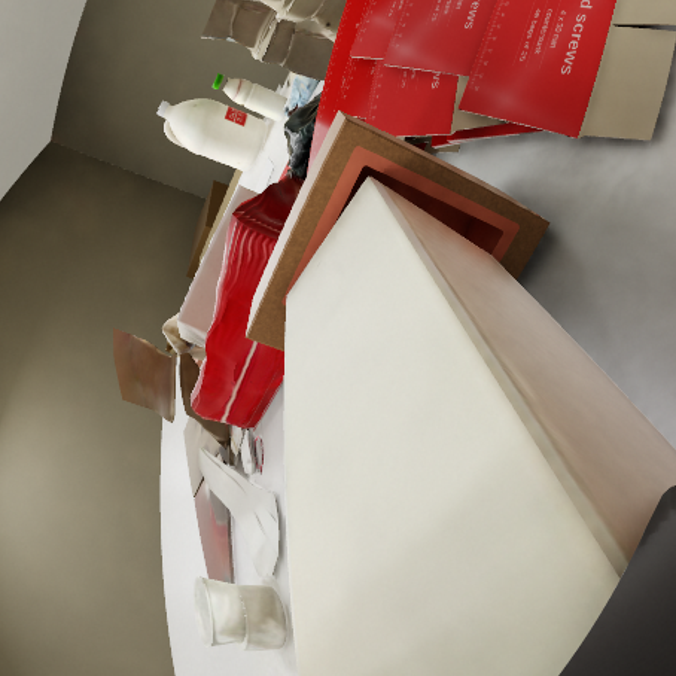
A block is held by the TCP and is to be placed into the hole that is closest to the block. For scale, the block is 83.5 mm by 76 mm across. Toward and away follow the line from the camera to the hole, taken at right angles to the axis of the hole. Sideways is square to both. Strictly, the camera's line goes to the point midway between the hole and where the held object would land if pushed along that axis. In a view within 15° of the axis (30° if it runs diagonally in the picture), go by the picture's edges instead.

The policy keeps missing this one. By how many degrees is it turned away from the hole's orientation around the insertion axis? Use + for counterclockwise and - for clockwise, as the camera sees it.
-8°

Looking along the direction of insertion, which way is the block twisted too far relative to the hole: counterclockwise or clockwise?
clockwise

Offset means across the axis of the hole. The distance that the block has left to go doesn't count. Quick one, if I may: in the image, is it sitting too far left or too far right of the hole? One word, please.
left

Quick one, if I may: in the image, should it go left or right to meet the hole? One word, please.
right

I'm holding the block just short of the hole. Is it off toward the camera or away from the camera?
It's off away from the camera.

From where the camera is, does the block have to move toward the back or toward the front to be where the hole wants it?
front

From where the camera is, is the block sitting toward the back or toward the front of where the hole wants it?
back
